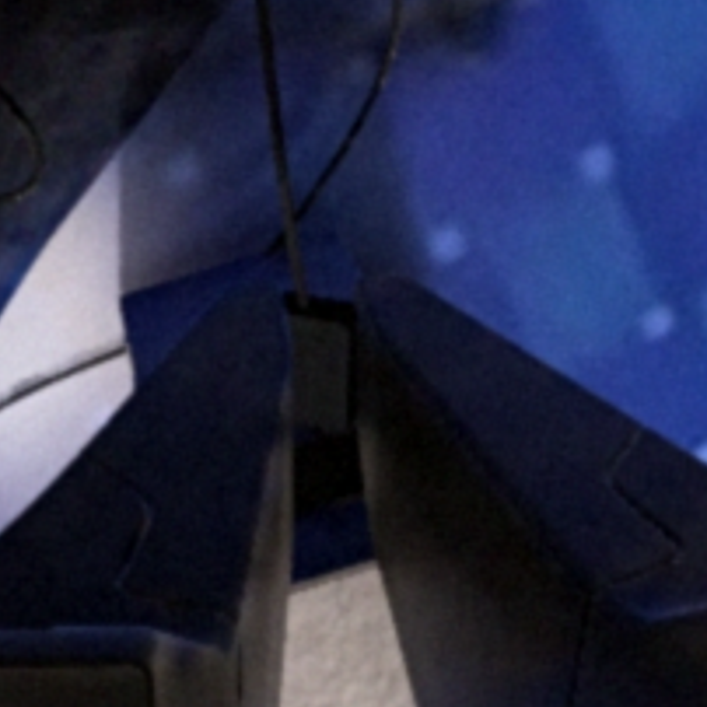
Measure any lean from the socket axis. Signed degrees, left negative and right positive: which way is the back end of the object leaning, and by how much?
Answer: +13°

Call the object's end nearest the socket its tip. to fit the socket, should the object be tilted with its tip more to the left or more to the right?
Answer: right

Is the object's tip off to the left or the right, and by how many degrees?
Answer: The left, 13°

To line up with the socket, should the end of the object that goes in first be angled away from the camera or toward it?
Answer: toward

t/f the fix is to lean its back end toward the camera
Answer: false

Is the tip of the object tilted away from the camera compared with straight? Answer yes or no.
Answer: yes

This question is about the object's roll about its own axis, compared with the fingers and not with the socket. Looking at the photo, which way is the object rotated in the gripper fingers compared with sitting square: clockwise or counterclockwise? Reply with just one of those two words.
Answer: clockwise

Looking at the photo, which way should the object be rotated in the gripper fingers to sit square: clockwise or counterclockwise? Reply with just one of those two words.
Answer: counterclockwise

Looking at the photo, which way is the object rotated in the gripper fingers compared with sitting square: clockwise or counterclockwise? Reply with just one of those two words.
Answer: clockwise

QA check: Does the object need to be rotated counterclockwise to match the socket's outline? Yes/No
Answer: Yes

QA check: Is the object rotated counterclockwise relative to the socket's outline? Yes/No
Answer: No

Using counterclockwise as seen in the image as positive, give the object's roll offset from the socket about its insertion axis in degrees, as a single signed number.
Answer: -33
